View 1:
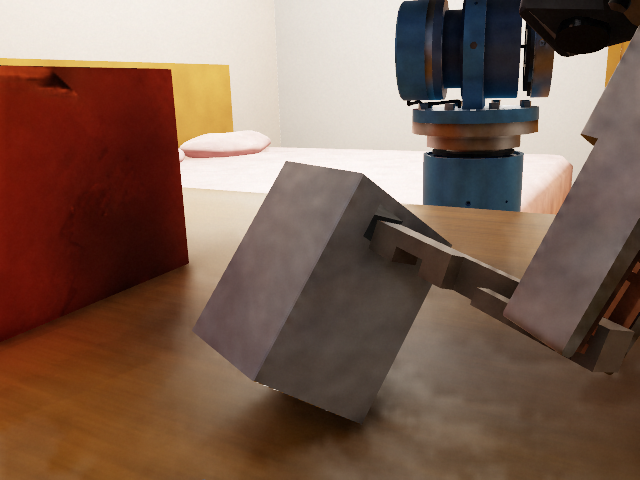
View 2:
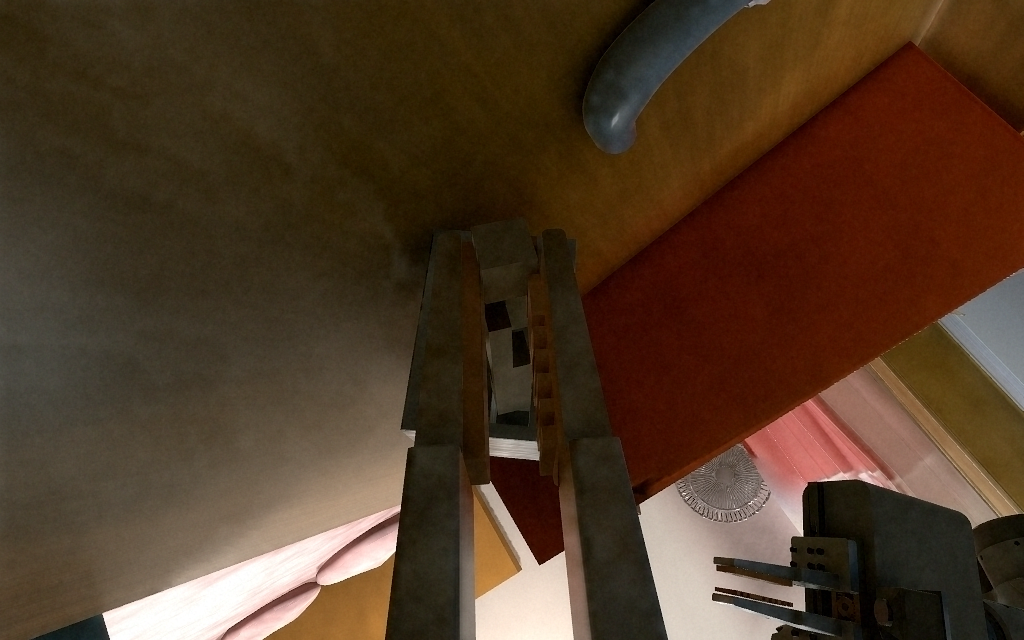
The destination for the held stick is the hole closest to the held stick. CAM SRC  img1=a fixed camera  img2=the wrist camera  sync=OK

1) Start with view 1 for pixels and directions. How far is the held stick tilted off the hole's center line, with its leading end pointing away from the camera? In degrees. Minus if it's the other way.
+1
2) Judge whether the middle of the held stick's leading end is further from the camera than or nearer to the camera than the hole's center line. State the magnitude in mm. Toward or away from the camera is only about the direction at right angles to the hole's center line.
nearer, 0.4 mm
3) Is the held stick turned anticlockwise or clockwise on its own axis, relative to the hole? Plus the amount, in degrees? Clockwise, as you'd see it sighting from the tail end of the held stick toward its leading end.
anticlockwise, 19 deg
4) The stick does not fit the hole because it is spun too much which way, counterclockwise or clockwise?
counterclockwise
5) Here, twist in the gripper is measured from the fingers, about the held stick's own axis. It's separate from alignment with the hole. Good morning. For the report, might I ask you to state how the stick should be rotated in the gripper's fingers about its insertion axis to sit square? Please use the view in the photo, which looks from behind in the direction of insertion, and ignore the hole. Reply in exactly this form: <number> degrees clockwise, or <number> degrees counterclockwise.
11 degrees clockwise
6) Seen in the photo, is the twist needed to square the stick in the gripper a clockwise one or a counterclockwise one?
It's a clockwise twist.
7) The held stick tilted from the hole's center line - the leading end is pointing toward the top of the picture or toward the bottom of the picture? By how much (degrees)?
up, 7 deg
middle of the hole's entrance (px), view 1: (383, 228)
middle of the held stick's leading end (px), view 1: (384, 236)
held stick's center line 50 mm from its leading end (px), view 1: (519, 304)
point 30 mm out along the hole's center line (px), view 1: (460, 249)
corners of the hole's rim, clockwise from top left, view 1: (380, 203), (402, 221), (386, 252), (363, 236)
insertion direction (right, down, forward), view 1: [-0.56, -0.19, 0.80]
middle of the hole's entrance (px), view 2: (510, 405)
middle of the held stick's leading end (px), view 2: (510, 396)
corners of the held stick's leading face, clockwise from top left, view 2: (491, 385), (522, 378), (530, 407), (498, 414)
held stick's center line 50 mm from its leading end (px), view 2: (506, 310)
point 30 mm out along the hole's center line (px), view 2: (509, 378)
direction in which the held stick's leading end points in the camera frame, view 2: [0.01, 0.47, 0.88]
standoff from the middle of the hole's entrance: 2.0 mm
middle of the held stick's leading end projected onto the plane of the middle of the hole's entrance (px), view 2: (510, 398)
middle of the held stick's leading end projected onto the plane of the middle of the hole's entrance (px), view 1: (380, 235)
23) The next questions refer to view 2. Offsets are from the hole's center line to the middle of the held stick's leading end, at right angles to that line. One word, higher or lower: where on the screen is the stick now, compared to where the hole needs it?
higher
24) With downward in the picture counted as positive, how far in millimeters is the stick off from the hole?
-2.2 mm
